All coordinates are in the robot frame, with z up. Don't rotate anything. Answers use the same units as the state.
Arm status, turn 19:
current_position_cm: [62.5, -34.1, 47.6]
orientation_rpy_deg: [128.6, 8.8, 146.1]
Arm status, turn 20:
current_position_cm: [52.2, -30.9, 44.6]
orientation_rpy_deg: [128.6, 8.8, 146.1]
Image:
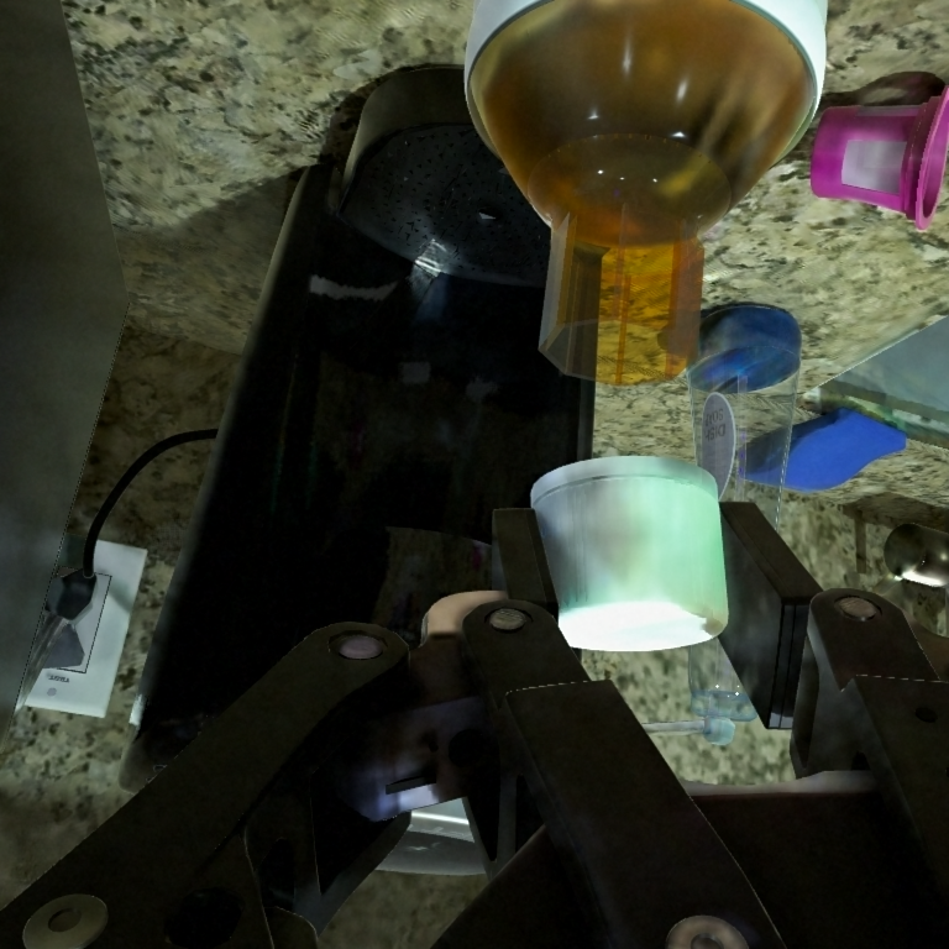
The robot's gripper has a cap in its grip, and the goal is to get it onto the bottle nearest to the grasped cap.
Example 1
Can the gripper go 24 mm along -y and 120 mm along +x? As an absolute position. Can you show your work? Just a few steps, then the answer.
Now at [52.2, -30.9, 44.6]
Move by [12.0, -2.4, 0.0]
x: 52.2 + 12.0 = 64.2
y: -30.9 - 2.4 = -33.3
z: 44.6 + 0.0 = 44.6
=> [64.2, -33.3, 44.6]
